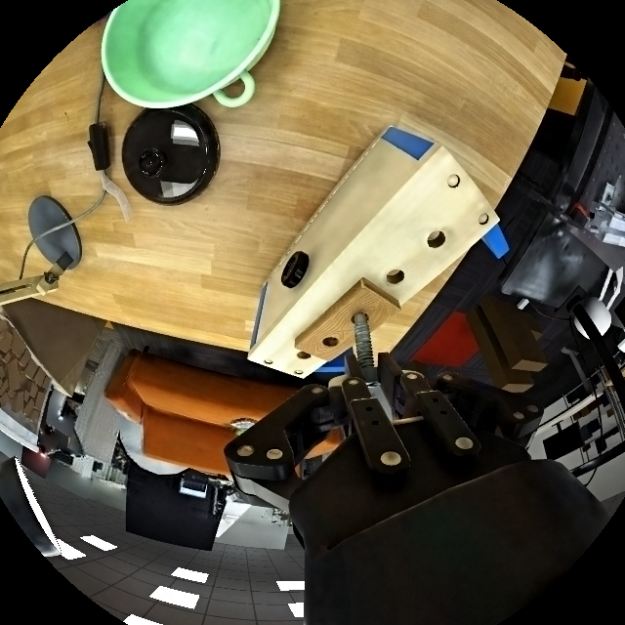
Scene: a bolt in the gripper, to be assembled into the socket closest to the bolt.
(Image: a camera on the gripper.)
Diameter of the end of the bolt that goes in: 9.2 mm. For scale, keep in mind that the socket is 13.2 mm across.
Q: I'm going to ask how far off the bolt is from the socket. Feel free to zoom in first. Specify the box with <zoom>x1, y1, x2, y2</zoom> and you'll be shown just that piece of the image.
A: <zoom>310, 280, 410, 380</zoom>
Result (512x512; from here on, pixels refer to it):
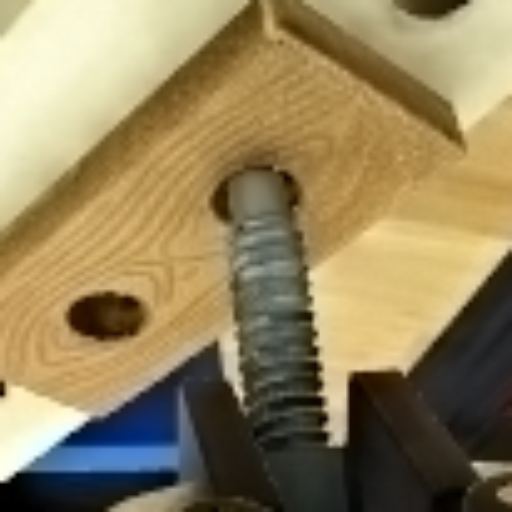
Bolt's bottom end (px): (255, 181)
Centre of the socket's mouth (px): (256, 199)
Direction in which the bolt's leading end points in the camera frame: [-0.03, -0.87, 0.50]
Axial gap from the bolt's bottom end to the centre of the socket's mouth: 2.5 mm
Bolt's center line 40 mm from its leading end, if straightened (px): (289, 421)
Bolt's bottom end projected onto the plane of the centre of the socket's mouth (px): (253, 168)

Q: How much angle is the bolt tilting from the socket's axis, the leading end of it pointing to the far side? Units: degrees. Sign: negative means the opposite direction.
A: -13

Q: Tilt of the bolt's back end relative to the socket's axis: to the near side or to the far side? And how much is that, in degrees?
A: Far side, 13 deg

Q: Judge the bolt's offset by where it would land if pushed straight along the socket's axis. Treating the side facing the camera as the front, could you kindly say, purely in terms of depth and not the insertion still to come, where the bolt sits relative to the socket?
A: In front of it

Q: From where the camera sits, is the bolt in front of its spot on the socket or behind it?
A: in front
